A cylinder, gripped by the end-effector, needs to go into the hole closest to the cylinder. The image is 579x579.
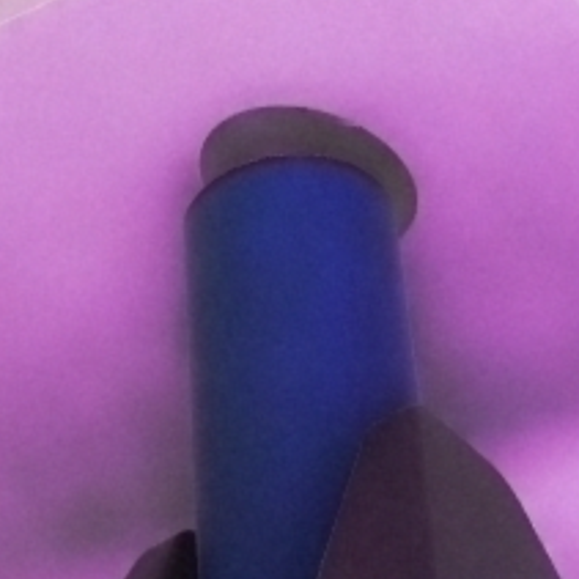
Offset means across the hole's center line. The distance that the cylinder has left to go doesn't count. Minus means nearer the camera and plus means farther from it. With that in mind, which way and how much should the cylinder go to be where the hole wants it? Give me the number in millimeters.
+3 mm

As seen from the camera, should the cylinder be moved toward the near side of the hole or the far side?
far

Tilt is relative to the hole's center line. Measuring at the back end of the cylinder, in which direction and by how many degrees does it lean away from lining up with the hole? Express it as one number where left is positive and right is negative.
-17°
